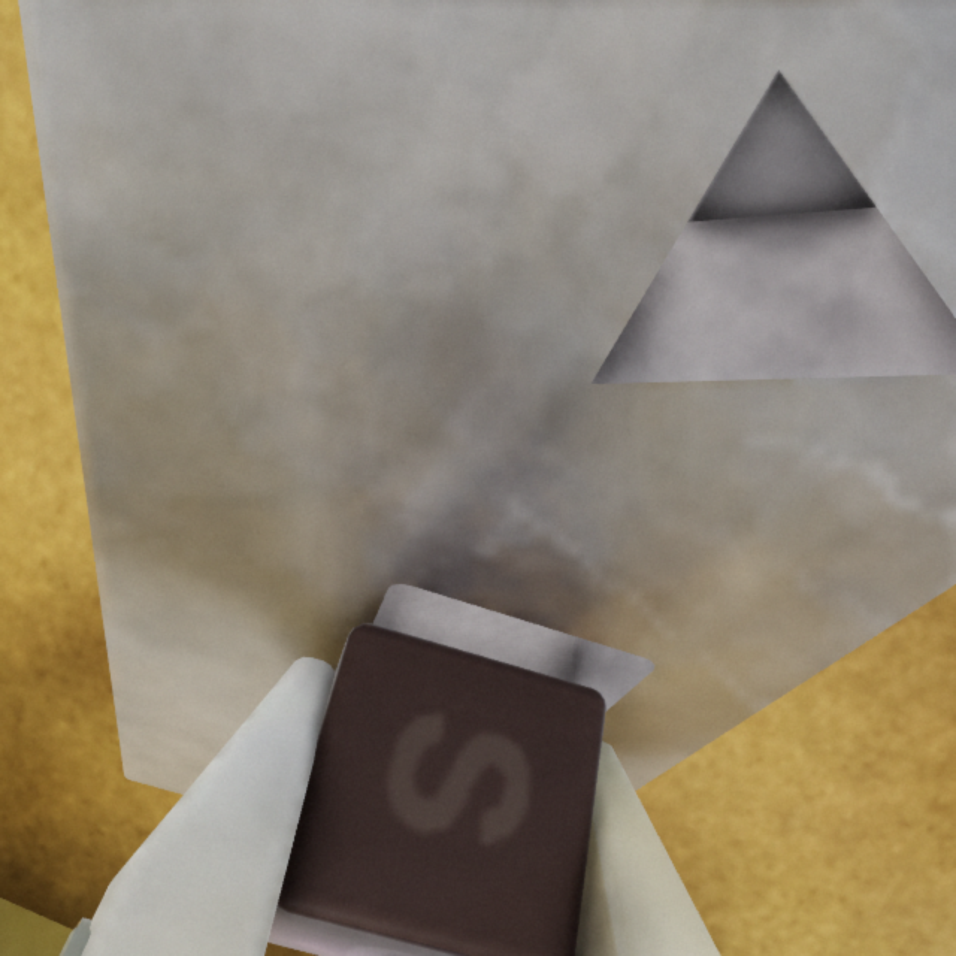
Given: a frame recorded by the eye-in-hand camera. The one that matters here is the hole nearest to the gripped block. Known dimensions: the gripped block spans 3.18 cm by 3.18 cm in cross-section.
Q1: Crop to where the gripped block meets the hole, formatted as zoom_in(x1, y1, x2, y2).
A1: zoom_in(200, 396, 760, 956)
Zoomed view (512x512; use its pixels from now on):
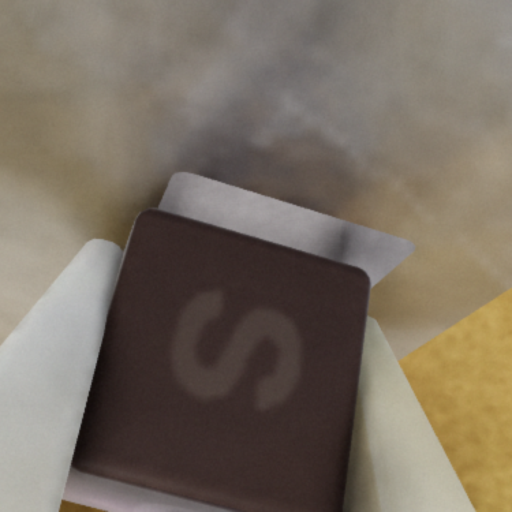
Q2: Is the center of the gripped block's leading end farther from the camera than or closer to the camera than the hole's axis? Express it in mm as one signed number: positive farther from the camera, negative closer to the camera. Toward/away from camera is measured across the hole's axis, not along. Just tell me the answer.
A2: 4
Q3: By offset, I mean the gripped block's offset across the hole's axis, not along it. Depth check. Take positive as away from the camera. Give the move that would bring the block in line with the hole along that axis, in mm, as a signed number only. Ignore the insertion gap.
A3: -4
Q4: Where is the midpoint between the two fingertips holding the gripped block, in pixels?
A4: (218, 324)
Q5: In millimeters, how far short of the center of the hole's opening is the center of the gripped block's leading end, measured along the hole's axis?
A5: 2 mm
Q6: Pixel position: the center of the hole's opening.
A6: (264, 253)
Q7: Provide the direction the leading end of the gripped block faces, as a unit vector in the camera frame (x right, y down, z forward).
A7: [0.19, -0.81, 0.56]
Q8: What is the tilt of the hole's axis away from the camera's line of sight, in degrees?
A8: 66
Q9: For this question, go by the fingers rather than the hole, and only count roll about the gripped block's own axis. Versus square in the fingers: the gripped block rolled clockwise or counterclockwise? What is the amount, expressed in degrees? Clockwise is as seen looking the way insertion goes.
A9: 1° counterclockwise
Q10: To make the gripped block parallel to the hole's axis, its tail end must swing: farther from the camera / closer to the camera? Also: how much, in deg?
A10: 1° closer
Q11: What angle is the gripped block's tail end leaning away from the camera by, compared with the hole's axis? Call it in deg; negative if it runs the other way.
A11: 1
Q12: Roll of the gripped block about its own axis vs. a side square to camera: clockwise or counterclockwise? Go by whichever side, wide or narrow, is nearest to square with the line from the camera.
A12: Clockwise
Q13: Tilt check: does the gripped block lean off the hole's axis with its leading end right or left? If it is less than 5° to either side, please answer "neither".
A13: neither
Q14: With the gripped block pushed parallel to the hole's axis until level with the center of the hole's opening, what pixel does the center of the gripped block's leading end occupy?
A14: (236, 259)
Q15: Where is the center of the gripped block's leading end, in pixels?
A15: (233, 273)
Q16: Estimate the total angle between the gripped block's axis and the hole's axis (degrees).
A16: 1
